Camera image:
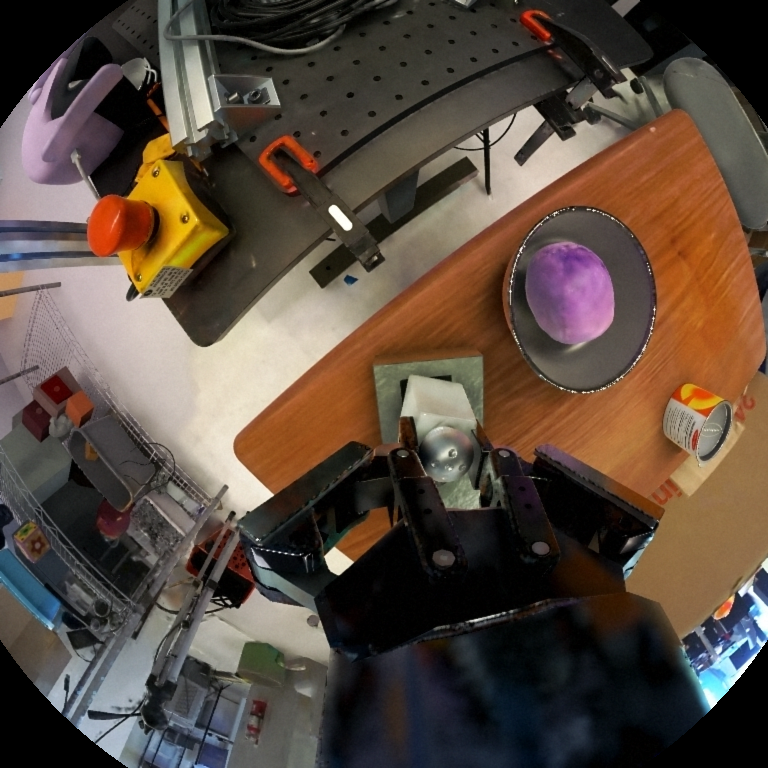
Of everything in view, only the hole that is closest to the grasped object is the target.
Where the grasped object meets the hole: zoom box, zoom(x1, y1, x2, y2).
zoom(330, 340, 510, 520)
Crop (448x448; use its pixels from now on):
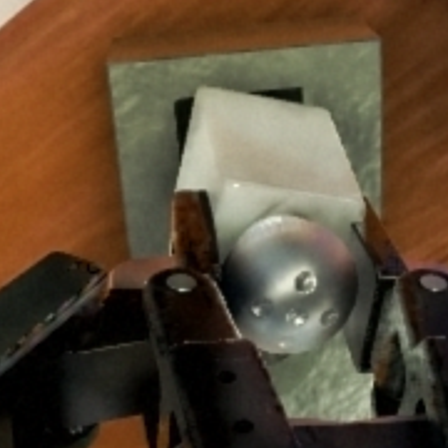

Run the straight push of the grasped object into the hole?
No. Roll the grasped object 16° counterclockwise, as seen from its tail end. Then slide it straight in.

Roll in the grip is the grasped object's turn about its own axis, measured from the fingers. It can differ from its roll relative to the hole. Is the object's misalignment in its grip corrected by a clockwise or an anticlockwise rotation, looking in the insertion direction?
Anticlockwise

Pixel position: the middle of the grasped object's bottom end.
(249, 159)

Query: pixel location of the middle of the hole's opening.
(247, 158)

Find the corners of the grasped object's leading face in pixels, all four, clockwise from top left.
(197, 83), (330, 108), (297, 230), (170, 209)

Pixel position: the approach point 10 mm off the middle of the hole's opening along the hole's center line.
(252, 172)

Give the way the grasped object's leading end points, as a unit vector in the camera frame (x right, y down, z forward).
[0.03, -0.28, 0.96]

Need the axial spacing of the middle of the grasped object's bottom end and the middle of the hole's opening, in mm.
0.7 mm

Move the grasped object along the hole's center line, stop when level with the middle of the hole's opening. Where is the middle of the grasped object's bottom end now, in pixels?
(249, 158)

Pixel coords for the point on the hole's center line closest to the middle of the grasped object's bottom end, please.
(248, 158)

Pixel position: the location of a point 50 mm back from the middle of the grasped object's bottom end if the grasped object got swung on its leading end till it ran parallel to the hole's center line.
(276, 249)
